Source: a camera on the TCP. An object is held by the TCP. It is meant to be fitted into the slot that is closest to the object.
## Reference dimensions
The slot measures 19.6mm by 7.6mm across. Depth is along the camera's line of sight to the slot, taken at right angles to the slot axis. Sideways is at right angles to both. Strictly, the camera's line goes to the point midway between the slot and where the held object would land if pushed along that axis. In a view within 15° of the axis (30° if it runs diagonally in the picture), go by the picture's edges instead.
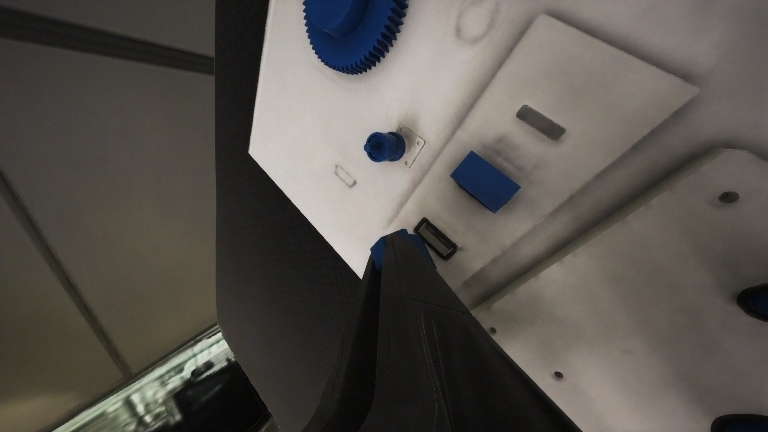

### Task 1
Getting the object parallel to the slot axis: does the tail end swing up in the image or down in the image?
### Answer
Down
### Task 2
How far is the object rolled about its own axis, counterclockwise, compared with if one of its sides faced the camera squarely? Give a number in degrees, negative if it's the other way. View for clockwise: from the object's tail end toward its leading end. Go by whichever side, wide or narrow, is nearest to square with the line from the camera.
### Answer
32.4
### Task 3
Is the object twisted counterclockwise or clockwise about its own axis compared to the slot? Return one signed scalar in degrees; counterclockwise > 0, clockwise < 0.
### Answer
-5.9
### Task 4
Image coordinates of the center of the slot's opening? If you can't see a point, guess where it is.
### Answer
(434, 239)
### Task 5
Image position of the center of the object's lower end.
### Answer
(423, 254)
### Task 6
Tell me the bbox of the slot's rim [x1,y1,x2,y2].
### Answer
[417, 222, 453, 257]
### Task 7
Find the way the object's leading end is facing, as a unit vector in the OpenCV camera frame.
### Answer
[0.78, 0.12, 0.61]
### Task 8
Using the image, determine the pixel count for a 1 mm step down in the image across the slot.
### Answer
2.0
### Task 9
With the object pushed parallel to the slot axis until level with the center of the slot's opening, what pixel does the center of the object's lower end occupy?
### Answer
(436, 242)
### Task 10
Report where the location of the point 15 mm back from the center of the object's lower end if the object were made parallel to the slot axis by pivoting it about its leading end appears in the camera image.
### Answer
(408, 269)
